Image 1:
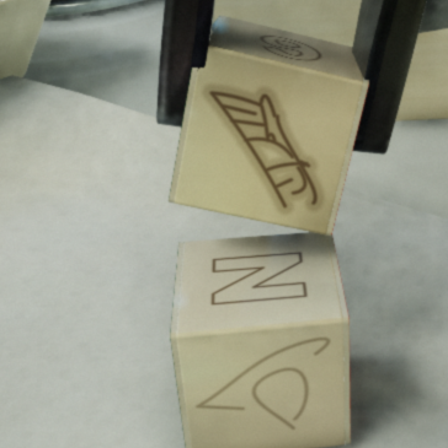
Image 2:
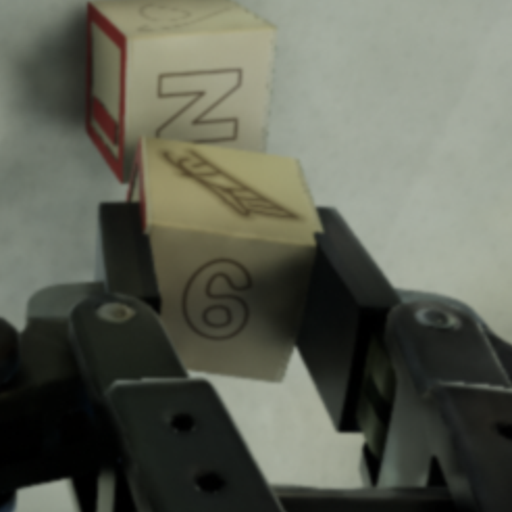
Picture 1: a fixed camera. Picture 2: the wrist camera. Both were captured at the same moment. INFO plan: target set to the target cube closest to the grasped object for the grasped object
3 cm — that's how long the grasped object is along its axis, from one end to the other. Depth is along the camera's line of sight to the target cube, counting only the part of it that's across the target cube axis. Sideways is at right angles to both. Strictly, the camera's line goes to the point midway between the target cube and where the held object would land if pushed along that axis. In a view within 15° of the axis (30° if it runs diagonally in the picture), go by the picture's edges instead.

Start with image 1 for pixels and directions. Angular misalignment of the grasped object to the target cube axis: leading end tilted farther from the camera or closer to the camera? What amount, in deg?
Closer, 6°

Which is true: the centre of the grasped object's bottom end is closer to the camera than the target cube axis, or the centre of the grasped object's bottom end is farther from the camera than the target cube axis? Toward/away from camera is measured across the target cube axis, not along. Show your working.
Image 1: leading end at [258, 191], target cube at [258, 277]
Image 2: leading end at [201, 212], target cube at [198, 108]
Let g be the gap along the axis, d the offset away from image 1's camera, and s the offset to the right in image 1
s ≈ 1.1 mm
In image 1 it looks 16.6 mm out along the axis: 0.83 g + 0.56 d = 16.6
In image 2 it looks 13.9 mm across the axis (down is positive): 0.71 d + 0.71 s = 13.9
Solving: g = 7.5 mm, d = 18.5 mm
=> Farther

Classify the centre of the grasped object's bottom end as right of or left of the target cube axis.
Right

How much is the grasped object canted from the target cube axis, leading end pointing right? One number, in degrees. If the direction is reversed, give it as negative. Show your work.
Leading end at [258, 191]
20 mm back along its center line: [279, 95]
If it were straight, that would be at [251, 97]
The difference has a component of 27.5 px right
At about 5.42 px/mm, that's 27.5 / 5.42 = 5.1 mm
Its back end leans asin(5.1 / 20) = 15° that way, so its leading end points left
=> -15

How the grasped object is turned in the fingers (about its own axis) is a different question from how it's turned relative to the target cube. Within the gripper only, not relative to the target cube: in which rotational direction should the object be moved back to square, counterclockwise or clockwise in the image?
Counterclockwise

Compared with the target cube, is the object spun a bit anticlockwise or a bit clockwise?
clockwise
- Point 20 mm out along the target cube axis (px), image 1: [251, 180]
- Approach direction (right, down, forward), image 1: [-0.02, 0.88, 0.48]
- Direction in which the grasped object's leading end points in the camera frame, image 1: [-0.25, 0.91, 0.33]
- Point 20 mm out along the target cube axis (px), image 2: [238, 146]
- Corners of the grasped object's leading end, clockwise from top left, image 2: [140, 133], [297, 156], [257, 283], [112, 263]
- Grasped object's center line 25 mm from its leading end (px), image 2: [214, 290]
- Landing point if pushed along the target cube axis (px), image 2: [188, 196]
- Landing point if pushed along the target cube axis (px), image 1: [260, 224]

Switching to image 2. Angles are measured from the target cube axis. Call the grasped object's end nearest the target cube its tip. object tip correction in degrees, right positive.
-15

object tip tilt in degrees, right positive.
15
